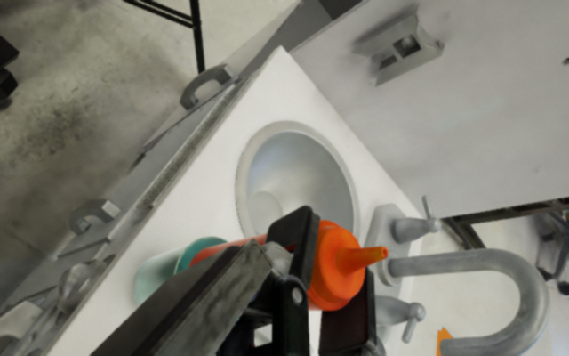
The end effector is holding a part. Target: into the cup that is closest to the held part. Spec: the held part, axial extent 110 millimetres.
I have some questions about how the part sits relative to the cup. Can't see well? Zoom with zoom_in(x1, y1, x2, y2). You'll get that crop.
zoom_in(100, 36, 420, 356)
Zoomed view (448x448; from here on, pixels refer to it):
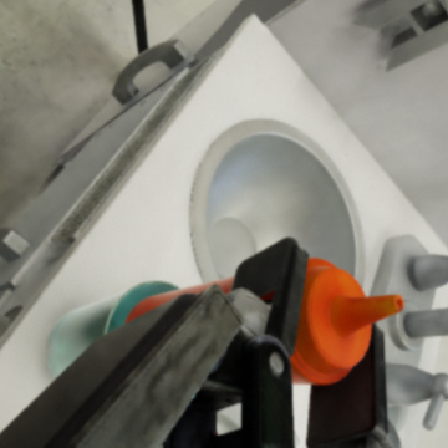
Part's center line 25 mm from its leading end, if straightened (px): (197, 335)
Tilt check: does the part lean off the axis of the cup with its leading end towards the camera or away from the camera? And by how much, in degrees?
1 degree towards
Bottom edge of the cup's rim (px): (162, 400)
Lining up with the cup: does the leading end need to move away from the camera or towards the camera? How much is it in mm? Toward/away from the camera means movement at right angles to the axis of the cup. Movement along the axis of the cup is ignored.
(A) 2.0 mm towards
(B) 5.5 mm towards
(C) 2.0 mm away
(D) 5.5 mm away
C
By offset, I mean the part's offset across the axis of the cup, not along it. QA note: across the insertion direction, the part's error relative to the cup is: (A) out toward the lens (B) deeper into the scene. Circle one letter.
A
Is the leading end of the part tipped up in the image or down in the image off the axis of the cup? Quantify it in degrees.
1 degree down
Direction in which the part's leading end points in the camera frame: [-0.67, 0.25, 0.70]
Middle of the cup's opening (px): (159, 340)
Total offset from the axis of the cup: 2.1 mm
